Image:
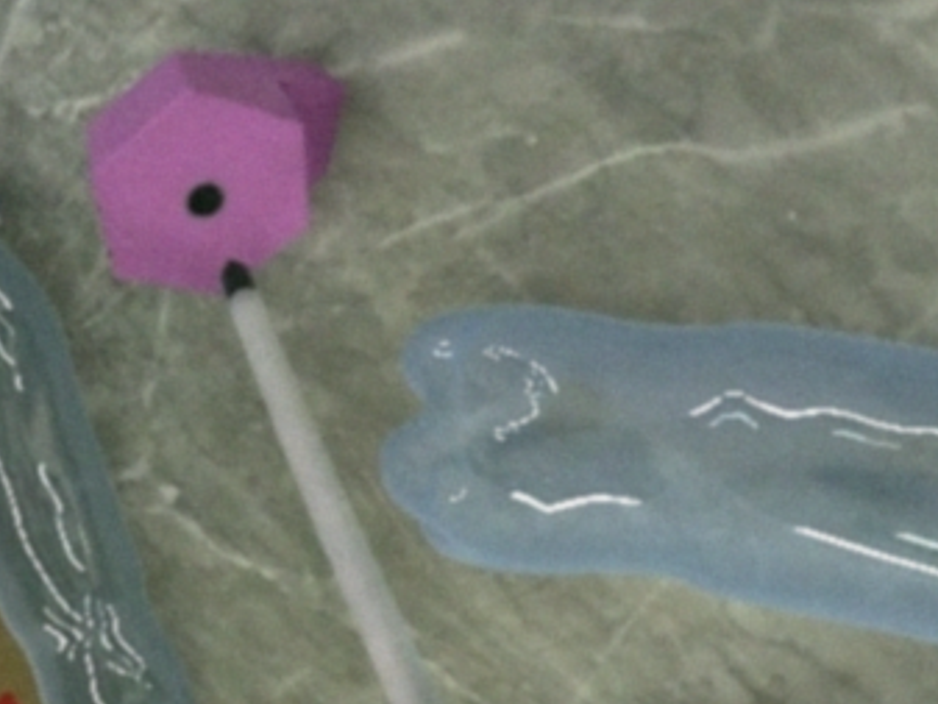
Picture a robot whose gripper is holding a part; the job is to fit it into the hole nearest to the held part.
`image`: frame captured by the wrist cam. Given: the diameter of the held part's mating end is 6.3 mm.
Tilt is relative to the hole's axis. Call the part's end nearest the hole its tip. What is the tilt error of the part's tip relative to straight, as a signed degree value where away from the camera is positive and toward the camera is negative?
-5°

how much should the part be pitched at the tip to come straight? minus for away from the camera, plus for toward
-5°

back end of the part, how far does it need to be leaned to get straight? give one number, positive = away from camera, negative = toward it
-5°

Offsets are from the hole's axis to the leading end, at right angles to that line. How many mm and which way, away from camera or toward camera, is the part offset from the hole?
2.0 mm away from the camera.

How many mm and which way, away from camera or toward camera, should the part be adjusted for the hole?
2.0 mm toward the camera.
